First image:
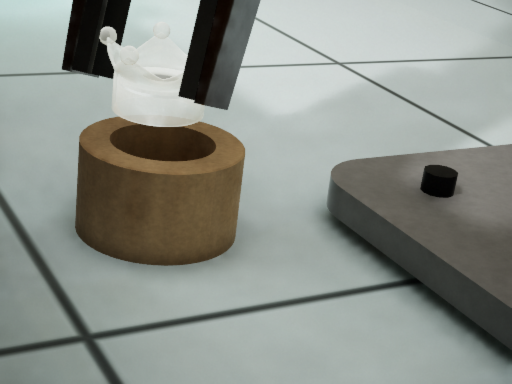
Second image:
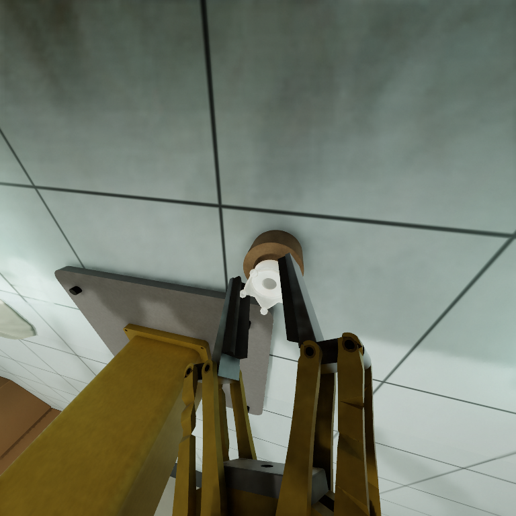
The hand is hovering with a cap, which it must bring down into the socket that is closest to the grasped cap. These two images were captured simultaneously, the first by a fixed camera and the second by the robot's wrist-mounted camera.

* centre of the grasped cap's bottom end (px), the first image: (157, 111)
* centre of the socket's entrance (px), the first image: (163, 141)
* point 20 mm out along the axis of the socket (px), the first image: (166, 96)
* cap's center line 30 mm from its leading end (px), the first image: (163, 41)
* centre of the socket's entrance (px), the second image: (272, 270)
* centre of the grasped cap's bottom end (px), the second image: (271, 275)
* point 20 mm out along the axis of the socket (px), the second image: (269, 281)
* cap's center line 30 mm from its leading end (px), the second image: (266, 294)
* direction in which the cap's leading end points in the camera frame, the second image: [0.21, -0.48, 0.85]
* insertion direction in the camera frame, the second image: [0.20, -0.48, 0.85]
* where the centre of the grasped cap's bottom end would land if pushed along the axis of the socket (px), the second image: (272, 268)
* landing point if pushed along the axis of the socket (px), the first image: (155, 141)
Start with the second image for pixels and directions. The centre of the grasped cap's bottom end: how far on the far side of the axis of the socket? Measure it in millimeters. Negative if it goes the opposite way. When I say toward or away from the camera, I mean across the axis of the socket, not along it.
-3
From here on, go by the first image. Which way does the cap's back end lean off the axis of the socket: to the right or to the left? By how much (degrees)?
0°
